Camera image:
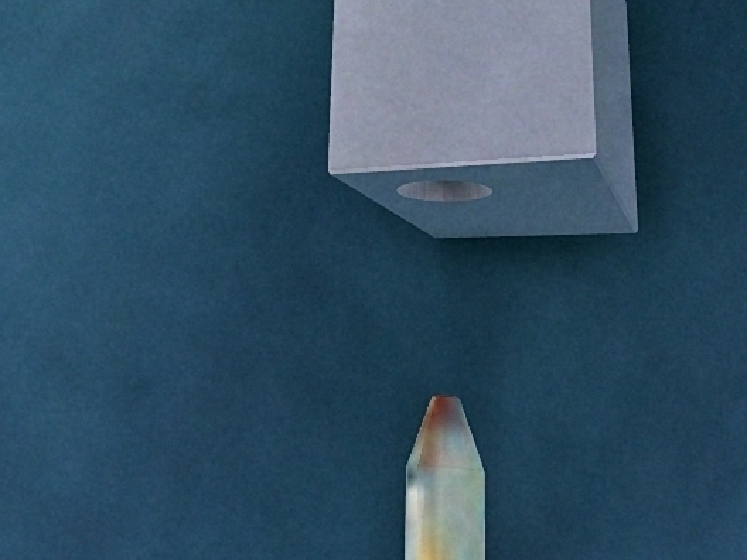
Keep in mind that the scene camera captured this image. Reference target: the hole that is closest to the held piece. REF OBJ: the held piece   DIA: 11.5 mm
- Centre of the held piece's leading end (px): [445, 396]
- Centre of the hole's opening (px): [443, 191]
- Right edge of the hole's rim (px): [492, 192]
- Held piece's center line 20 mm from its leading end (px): [444, 535]
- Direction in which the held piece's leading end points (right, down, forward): [0.08, -0.94, 0.34]
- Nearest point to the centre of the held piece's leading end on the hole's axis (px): [443, 396]
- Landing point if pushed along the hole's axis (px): [446, 193]
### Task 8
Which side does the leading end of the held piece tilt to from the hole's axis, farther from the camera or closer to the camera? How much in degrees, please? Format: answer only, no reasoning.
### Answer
Farther, 5°
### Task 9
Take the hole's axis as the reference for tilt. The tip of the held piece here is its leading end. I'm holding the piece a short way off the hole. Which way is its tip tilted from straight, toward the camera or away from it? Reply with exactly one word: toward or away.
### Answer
away
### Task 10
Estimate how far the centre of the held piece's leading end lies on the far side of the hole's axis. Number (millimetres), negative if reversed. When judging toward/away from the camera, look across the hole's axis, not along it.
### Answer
1.7
